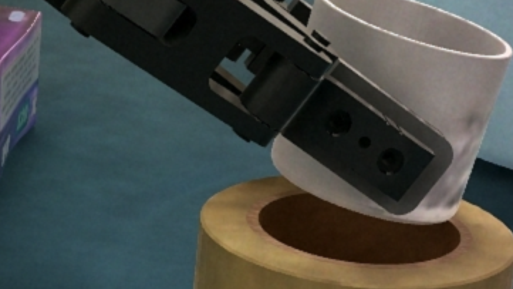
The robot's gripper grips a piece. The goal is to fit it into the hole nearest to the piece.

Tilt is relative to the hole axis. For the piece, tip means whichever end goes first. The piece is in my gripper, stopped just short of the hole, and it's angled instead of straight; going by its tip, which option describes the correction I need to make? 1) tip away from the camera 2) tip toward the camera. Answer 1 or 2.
1

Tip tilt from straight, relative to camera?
4° toward the camera.

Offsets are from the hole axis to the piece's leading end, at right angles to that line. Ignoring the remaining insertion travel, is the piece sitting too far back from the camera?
Yes.

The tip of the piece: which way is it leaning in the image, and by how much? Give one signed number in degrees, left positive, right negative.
11°

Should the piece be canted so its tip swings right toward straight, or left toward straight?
Right
